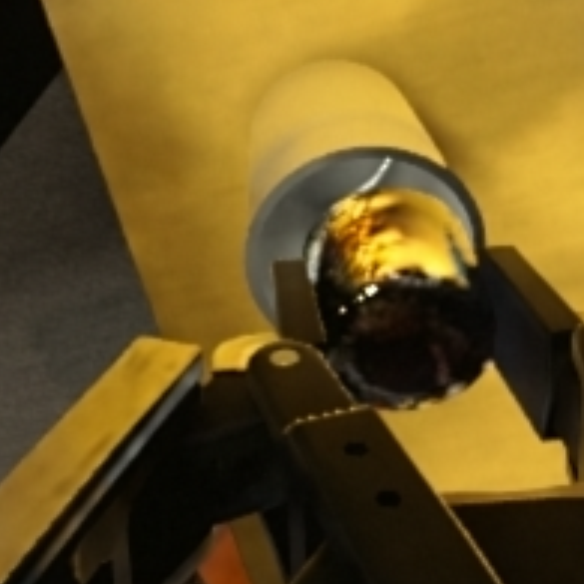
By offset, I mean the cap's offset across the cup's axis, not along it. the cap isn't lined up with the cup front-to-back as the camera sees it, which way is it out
forward, toward the camera
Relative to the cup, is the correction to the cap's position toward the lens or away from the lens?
Away from the lens
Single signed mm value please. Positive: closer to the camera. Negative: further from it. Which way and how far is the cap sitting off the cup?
3
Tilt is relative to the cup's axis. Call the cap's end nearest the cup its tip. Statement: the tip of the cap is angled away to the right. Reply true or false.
true
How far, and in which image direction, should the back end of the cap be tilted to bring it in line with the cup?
3° to the right
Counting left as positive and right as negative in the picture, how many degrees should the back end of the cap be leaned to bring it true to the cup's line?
-3°
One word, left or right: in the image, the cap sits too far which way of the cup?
right
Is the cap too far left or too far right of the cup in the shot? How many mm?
Right, 4 mm
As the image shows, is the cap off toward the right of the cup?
Yes
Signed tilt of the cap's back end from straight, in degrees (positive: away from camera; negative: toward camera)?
+8°
